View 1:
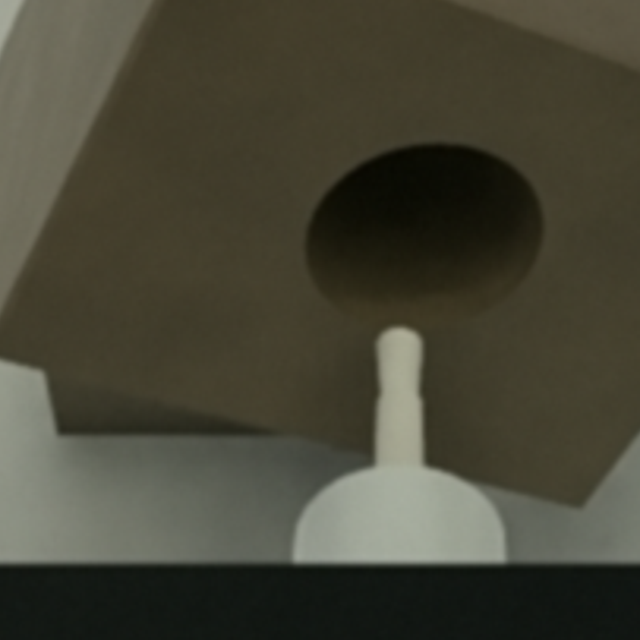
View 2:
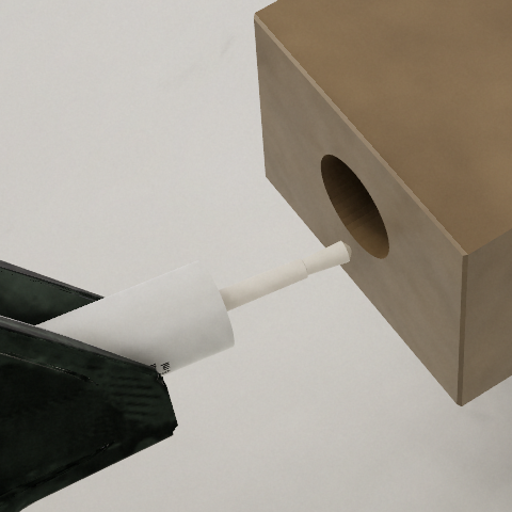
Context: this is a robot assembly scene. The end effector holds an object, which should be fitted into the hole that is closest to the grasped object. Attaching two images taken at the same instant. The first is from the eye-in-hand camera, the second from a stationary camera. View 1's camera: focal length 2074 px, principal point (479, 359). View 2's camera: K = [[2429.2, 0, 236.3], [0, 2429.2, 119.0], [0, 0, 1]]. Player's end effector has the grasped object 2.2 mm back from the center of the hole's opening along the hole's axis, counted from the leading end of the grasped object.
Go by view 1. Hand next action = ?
Tilt the object's rear end 7 degrees to the right and 6 degrees away from the viewer, pivoting on its leading end. Shift the object 4 mm to the right and 8 mm toward the viewer. Then push it straight in.
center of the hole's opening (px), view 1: (425, 240)
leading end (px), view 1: (399, 338)
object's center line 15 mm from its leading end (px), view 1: (399, 456)
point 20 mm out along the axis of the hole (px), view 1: (464, 410)
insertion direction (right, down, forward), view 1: [-0.17, -0.67, 0.72]
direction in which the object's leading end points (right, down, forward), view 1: [-0.03, -0.62, 0.78]
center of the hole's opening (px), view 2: (354, 206)
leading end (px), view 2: (350, 249)
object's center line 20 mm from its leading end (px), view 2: (241, 293)
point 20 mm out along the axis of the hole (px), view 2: (253, 265)
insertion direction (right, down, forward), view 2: [0.83, -0.47, 0.29]
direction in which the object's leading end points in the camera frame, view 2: [0.91, -0.35, 0.22]
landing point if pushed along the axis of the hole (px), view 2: (360, 242)
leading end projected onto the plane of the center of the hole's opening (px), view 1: (395, 320)

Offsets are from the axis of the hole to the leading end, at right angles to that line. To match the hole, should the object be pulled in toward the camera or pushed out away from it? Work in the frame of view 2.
Pulled in

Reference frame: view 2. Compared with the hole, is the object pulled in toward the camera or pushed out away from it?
Pushed out
